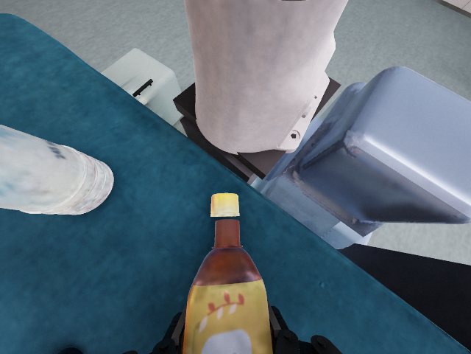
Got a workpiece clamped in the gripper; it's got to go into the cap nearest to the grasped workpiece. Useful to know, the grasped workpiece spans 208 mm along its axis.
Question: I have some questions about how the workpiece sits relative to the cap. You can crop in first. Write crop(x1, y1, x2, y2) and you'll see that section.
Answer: crop(150, 170, 300, 320)
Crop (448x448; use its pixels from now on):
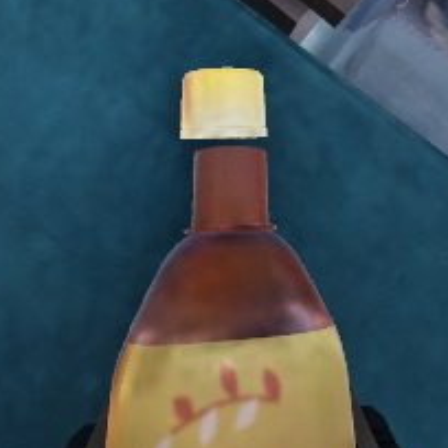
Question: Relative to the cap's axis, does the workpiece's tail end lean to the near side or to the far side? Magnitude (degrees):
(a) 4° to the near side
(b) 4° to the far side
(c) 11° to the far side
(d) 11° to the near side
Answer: d
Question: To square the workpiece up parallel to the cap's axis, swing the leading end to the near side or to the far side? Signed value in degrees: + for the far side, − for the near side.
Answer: -11
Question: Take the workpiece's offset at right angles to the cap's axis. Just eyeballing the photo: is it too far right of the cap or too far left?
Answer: It's too far right.
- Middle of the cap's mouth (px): (223,137)
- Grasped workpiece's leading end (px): (230,152)
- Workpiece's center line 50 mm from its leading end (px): (233,326)
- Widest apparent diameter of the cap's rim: 72 px
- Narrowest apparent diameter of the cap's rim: 1 px
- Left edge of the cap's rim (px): (187,138)
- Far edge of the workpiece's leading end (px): (230,158)
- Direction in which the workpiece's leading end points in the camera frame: [-0.04, -0.89, 0.45]
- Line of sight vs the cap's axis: 89°
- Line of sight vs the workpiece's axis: 80°
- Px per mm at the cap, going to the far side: 0.0
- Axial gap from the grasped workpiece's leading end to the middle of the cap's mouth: 0.005 m
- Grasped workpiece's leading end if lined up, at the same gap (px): (224,152)
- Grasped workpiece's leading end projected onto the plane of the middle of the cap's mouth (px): (230,137)
